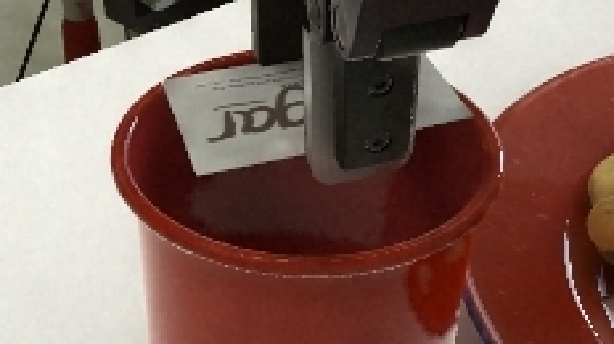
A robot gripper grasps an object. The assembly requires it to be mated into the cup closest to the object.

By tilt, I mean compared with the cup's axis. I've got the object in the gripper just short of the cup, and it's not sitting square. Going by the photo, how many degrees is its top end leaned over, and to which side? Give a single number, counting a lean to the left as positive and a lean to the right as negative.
4°
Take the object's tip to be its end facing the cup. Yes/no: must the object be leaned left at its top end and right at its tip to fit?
no
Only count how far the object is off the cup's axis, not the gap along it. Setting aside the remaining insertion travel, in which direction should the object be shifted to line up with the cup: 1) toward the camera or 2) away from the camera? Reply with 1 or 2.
2
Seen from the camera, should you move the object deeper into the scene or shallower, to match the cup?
Deeper
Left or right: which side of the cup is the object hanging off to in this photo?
left
